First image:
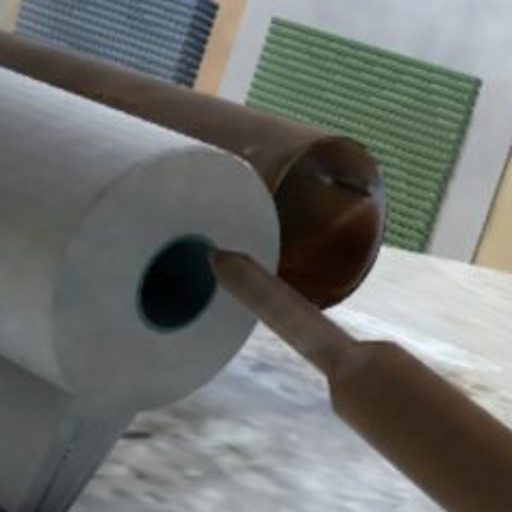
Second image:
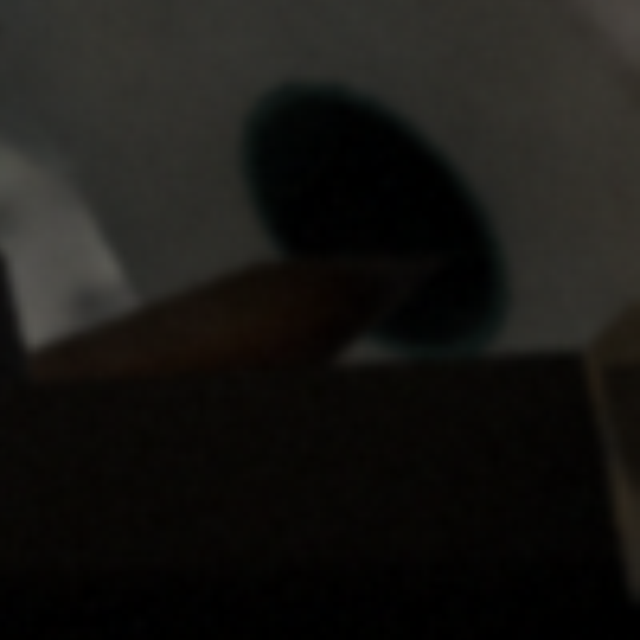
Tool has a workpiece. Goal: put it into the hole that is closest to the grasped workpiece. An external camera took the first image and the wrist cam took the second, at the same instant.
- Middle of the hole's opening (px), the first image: (181, 283)
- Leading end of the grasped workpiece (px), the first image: (203, 245)
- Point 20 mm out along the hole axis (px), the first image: (309, 342)
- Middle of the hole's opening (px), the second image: (371, 222)
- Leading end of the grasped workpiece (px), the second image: (451, 257)
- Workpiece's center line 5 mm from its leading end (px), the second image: (330, 304)
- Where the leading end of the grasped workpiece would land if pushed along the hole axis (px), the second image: (478, 238)
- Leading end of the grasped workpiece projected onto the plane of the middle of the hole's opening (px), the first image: (195, 242)
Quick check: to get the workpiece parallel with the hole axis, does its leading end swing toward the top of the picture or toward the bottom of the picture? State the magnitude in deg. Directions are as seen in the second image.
Up, 14 degrees
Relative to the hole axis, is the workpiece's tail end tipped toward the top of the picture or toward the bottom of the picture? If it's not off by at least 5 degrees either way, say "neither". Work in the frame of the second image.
Up
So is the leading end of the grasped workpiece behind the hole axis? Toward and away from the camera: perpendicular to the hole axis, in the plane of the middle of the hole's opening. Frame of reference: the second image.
No
